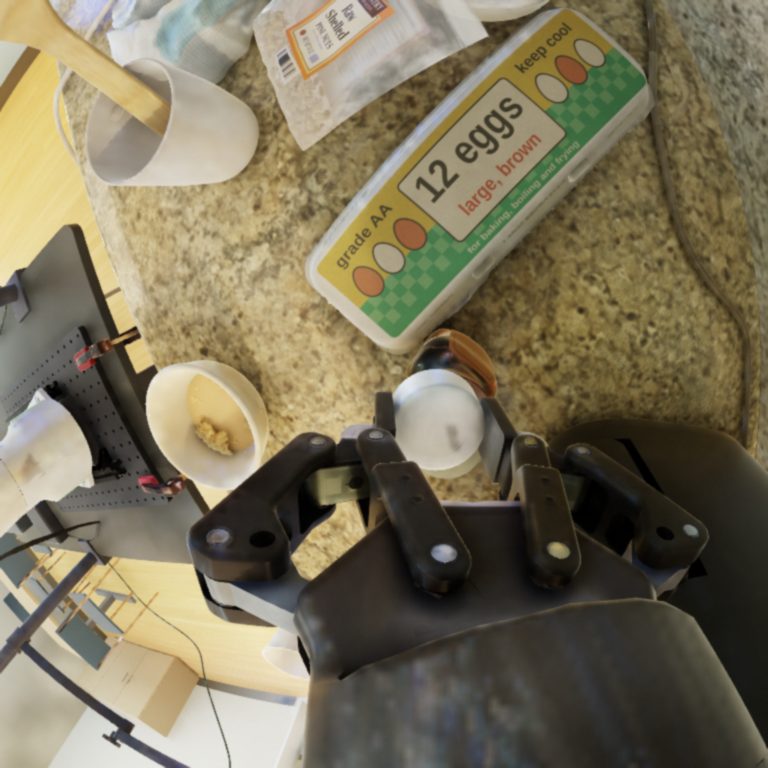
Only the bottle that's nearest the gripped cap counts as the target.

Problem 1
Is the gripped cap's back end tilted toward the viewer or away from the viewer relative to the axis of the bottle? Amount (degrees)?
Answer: 7° toward
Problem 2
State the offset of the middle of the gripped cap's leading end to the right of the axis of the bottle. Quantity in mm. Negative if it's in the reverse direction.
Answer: -7.6
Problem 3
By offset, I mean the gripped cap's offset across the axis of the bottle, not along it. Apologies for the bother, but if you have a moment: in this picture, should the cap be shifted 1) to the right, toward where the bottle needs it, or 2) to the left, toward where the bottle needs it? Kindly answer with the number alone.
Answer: 1
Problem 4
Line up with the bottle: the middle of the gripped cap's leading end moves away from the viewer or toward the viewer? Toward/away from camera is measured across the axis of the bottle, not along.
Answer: Away
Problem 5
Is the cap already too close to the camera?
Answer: Yes
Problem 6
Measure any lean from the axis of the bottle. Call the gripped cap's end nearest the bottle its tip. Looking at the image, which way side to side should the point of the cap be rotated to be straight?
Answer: Right
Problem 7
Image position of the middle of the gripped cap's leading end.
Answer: (433, 412)
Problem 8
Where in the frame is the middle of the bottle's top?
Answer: (445, 450)
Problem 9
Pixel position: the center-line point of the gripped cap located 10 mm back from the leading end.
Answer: (436, 421)
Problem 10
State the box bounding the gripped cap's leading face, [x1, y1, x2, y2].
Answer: [388, 368, 478, 453]
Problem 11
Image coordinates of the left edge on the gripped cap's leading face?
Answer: (388, 409)
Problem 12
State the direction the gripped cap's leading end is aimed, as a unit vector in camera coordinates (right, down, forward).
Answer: [0.00, -0.29, 0.96]
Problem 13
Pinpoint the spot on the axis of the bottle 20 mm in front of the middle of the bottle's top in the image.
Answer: (442, 473)
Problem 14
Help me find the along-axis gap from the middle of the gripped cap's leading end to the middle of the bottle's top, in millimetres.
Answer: 6.3
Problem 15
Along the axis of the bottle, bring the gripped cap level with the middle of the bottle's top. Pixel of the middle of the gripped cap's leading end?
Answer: (434, 406)
